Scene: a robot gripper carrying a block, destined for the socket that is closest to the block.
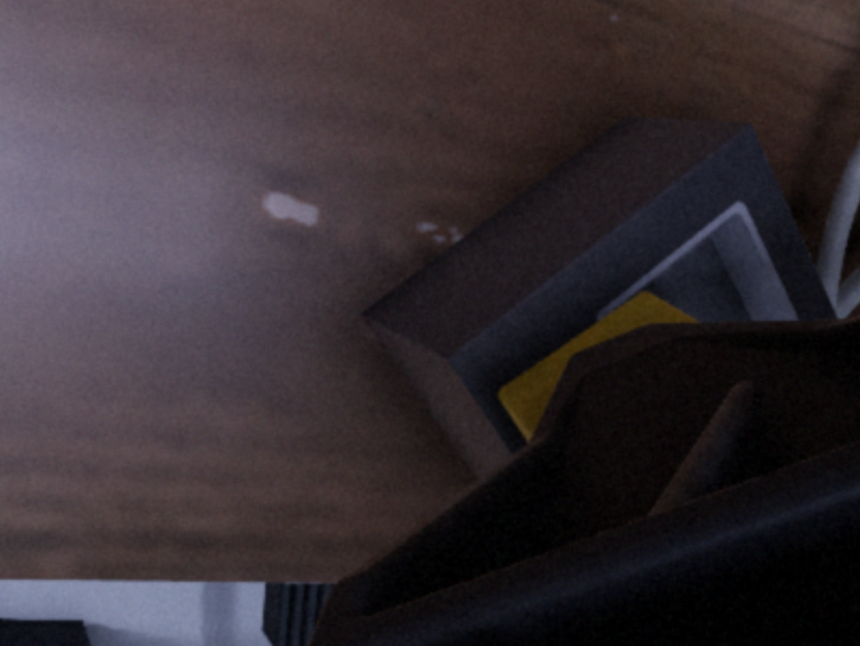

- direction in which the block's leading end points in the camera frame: [-0.39, -0.36, 0.85]
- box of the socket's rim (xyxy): [603, 209, 806, 457]
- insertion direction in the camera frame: [-0.52, -0.27, 0.81]
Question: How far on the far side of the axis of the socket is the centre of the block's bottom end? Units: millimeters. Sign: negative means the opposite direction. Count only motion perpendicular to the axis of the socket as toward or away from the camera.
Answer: -15.2
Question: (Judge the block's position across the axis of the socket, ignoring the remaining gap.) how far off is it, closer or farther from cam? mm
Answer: closer, 15.2 mm
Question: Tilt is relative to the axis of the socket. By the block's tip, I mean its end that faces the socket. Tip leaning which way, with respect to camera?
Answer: Away from the camera.
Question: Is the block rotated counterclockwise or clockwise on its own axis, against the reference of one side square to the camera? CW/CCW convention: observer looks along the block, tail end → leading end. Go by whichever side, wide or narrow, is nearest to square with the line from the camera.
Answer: clockwise
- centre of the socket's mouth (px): (711,335)
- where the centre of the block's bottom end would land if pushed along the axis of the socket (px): (594,400)
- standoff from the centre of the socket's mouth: 5.2 mm
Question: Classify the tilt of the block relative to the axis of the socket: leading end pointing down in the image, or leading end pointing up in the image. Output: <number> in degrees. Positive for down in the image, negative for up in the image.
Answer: -7
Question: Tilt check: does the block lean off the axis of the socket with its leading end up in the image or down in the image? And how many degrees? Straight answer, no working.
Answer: up, 7°
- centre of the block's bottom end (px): (612,408)
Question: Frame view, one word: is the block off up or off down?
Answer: down
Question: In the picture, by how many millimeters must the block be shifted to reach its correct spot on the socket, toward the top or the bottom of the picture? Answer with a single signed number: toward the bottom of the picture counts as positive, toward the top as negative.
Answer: -14.9 mm
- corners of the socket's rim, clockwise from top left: (603,318), (739,209), (806,351), (684,457)
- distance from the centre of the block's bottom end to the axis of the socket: 21.3 mm
